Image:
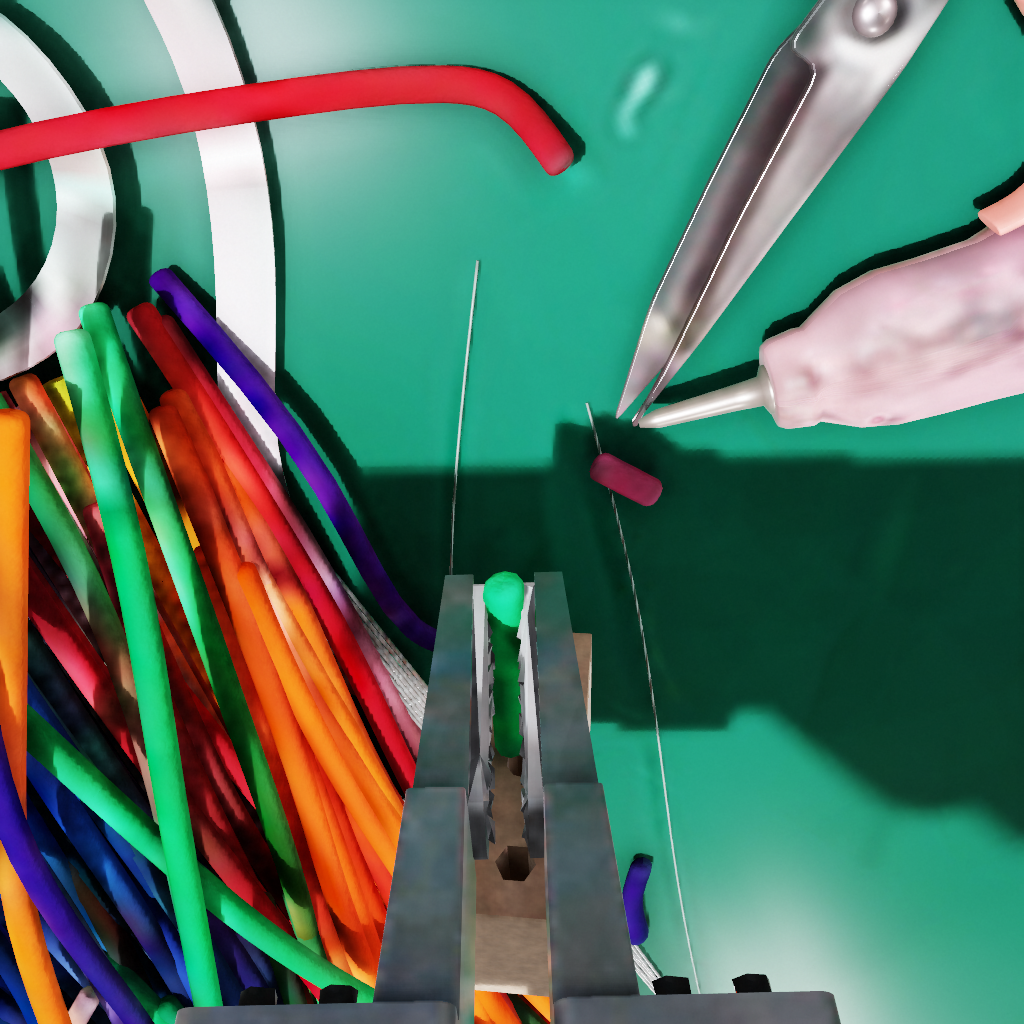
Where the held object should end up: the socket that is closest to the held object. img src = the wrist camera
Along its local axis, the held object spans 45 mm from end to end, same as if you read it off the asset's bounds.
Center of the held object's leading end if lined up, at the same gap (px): (526, 756)
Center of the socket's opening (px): (526, 760)

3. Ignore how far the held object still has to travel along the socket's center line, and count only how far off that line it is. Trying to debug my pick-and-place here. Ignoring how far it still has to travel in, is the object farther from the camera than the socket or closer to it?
Farther

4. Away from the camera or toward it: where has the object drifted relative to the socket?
Away from it
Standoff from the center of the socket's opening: 1.1 mm
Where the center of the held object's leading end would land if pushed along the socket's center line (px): (512, 750)
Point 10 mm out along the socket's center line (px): (524, 728)
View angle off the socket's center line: 32°
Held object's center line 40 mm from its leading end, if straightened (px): (500, 602)

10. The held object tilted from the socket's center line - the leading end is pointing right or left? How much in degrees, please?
Left, 1°
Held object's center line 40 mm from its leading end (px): (504, 603)
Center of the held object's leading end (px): (512, 746)
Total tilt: 1°
